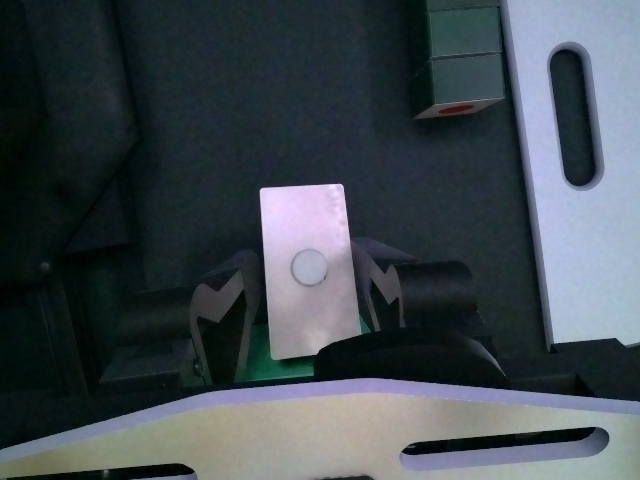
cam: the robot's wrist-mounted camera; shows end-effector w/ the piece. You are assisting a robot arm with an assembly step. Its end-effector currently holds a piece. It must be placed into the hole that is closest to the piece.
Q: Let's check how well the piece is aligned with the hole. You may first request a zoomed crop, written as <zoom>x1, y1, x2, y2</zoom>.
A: <zoom>220, 130, 540, 450</zoom>
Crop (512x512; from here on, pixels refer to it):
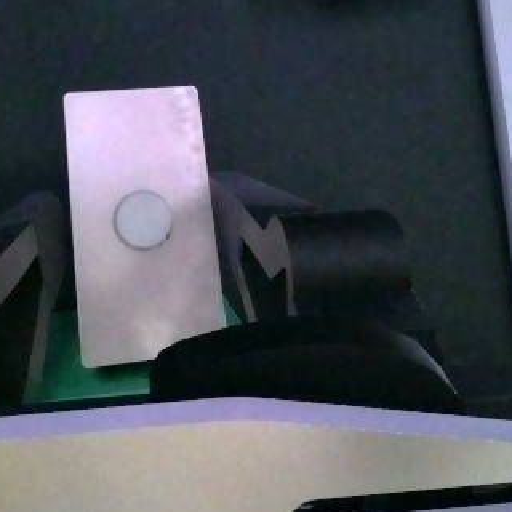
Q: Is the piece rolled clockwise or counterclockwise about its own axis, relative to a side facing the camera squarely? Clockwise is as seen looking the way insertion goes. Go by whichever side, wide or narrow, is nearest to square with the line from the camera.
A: counterclockwise
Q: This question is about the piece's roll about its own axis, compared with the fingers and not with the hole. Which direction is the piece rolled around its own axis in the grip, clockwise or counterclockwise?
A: counterclockwise
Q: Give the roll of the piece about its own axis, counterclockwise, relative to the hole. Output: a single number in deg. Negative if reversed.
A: 4
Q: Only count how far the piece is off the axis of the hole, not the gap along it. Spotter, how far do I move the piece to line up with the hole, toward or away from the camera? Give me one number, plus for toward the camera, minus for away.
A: -2.8 mm
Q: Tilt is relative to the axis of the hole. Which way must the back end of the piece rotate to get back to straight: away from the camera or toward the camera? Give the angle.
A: Toward the camera, 12°
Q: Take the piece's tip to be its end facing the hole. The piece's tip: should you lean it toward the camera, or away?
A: away
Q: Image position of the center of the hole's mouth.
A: x=149, y=361
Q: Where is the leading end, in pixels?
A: x=150, y=356
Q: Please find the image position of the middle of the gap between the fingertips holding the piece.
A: x=140, y=201
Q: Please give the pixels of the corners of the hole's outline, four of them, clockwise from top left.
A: x=73, y=354, x=219, y=338, x=234, y=369, x=67, y=388
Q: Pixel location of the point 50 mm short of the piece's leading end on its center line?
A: x=136, y=172
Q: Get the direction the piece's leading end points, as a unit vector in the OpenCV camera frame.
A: [0.08, 0.99, -0.13]
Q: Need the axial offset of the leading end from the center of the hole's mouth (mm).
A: 2.3 mm
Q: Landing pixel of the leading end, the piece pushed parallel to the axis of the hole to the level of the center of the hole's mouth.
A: x=151, y=365
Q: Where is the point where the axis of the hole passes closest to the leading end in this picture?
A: x=148, y=353
